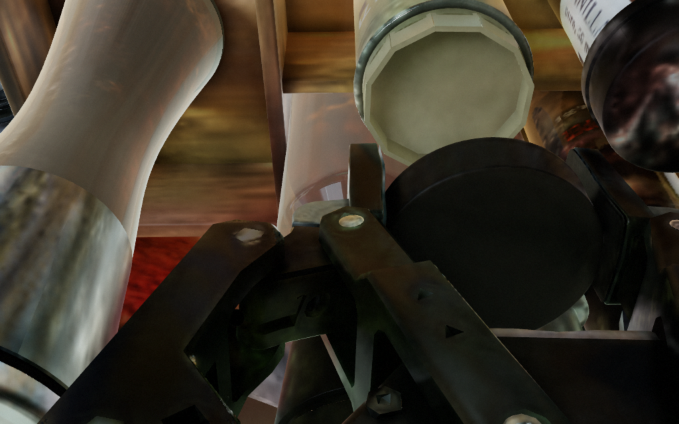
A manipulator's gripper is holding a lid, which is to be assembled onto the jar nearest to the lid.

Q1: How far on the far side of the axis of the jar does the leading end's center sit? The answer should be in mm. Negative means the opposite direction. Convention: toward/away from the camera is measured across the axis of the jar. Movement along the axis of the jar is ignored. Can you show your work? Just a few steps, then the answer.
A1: Leading end at (478, 231), jar at (447, 104)
Gap along the axis ≈ 34.3 mm
Pushed straight on, it lands at (458, 148)
Its miss has a component of 45.8 px away from the camera
Scale that way ≈ 3.15 px/mm
Offset = 45.8 / 3.15 = 14.5 mm
Answer: 14.5
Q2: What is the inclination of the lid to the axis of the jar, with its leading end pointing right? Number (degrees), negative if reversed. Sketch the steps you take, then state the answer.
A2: Leading end at (478, 231)
10 mm back along its center line: (486, 258)
If it were straight, that would be at (486, 261)
The difference has a component of 1.4 px right
At about 4.62 px/mm, that's 1.4 / 4.62 = 0.3 mm
Its rear end leans asin(0.3 / 10) = 2° that way, so its leading end points left
Answer: -2
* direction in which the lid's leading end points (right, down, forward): [0.00, -0.57, 0.82]
